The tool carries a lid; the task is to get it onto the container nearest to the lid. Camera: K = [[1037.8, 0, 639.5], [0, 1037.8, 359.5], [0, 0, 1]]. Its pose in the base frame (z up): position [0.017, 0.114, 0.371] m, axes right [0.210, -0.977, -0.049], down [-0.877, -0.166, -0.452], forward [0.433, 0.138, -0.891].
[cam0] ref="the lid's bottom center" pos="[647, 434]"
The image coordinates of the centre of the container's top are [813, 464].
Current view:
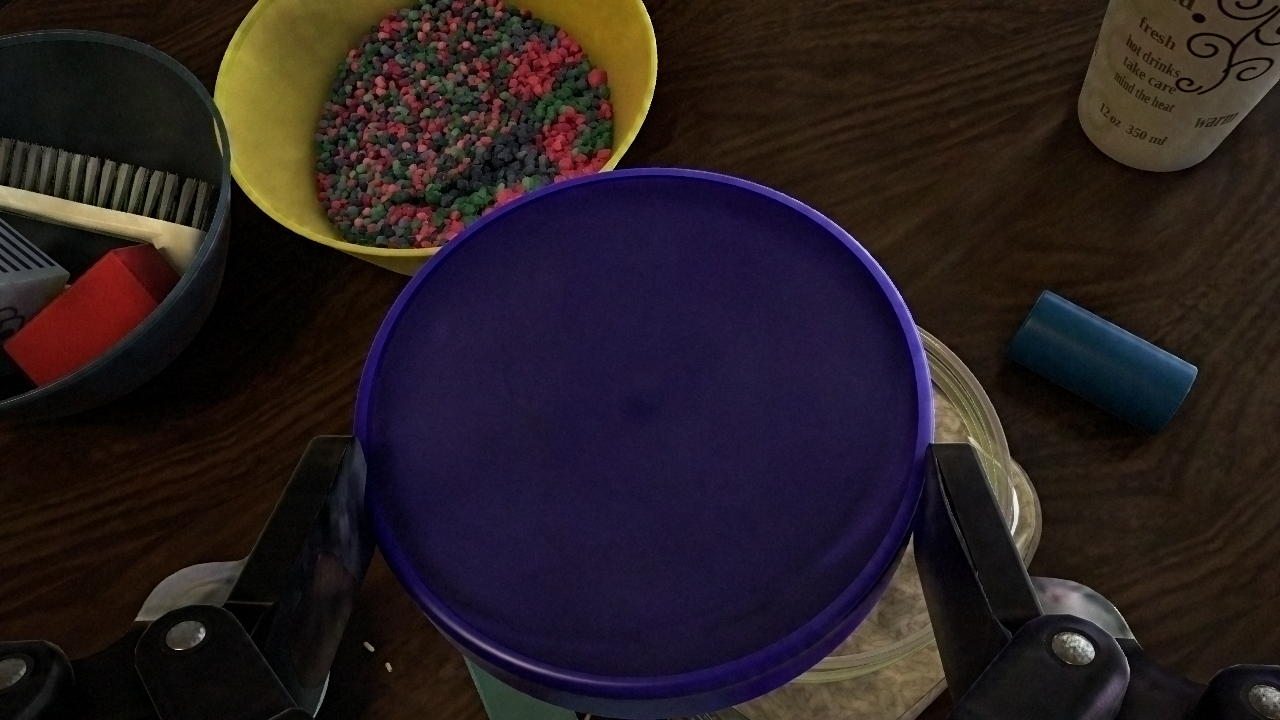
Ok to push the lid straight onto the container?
No. Move the lid 33 mm right and 19 mm away from the camera. Then slide it straight on.
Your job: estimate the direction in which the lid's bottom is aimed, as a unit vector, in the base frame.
[-0.01, -0.03, -1.00]
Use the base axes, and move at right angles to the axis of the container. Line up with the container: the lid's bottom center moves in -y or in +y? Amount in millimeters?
-y, 31 mm
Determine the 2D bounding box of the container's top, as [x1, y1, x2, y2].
[617, 294, 1014, 667]
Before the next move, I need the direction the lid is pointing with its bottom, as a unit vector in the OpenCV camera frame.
[0.07, 0.47, 0.88]
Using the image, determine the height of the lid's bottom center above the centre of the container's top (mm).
53 mm
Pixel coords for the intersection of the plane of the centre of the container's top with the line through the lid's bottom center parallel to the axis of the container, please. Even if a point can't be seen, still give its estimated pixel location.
[658, 527]
